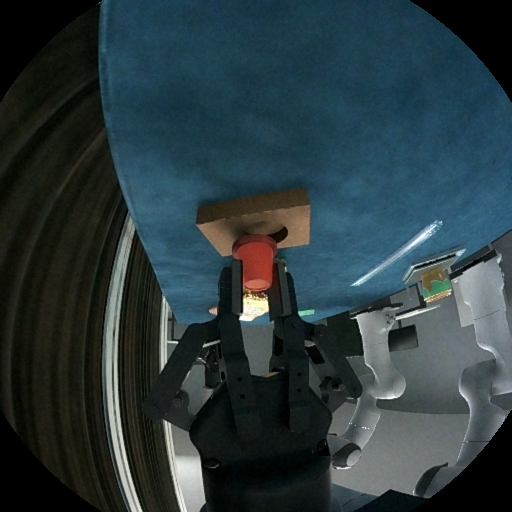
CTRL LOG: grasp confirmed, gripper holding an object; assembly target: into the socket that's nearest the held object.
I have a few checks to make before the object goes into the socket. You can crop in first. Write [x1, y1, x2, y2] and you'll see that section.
[190, 190, 320, 320]
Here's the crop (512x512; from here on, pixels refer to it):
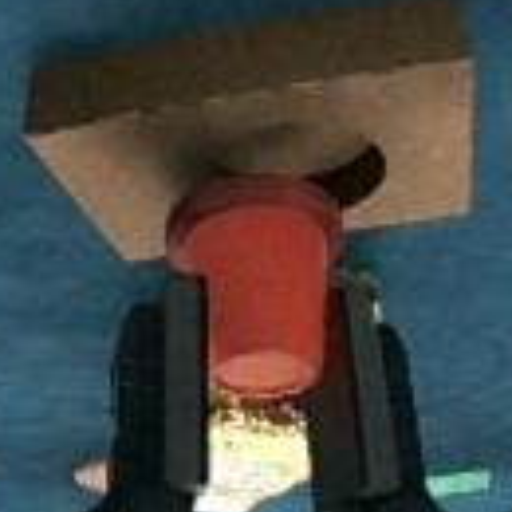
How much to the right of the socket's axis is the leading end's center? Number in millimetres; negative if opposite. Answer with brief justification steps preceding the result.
Leading end at [253, 225], socket at [292, 177]
Gap along the axis ≈ 8.3 mm
Pushed straight in, it lands at [251, 187]
Its miss has a component of 42.0 px left
Scale that way ≈ 5.24 px/mm
Offset = 42.0 / 5.24 = 8.0 mm
Answer: -8.0
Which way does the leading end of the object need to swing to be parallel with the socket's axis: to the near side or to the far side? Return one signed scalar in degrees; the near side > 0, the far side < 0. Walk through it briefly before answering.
If it were straight, the object would be seen about 62° from end-on
It's seen about 56° from end-on
Its back end leans 62 - 56 = 6° to the near side, so its leading end points to the far side
Answer: 6
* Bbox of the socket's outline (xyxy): [198, 122, 386, 221]
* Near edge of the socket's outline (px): [291, 123]
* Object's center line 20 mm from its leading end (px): [259, 320]
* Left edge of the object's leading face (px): [165, 232]
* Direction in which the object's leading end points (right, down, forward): [-0.06, -0.85, 0.52]
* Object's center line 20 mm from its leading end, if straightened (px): [259, 325]
